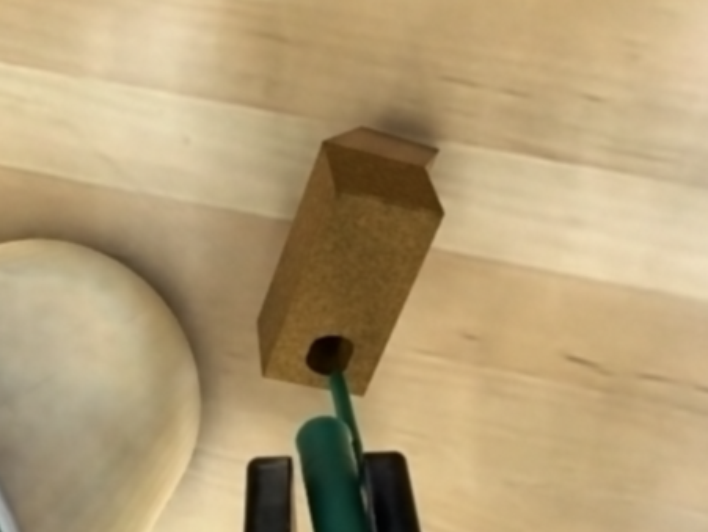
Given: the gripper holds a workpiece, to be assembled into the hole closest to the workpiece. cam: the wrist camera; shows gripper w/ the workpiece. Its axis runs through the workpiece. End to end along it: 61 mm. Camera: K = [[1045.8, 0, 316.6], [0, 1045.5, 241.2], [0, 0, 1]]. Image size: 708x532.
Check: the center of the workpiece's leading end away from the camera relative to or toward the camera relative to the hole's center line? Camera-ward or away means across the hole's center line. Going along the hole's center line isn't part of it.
away

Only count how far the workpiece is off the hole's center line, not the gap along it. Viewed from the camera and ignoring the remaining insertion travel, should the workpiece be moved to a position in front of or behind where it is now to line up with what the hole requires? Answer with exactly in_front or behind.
in_front

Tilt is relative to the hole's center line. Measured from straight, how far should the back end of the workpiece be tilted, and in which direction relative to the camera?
7°, away from the camera

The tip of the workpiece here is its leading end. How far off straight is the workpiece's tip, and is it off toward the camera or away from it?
7°, away from the camera
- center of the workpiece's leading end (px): (335, 376)
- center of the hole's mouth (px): (329, 355)
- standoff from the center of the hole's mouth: 2.0 mm
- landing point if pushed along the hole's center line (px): (334, 370)
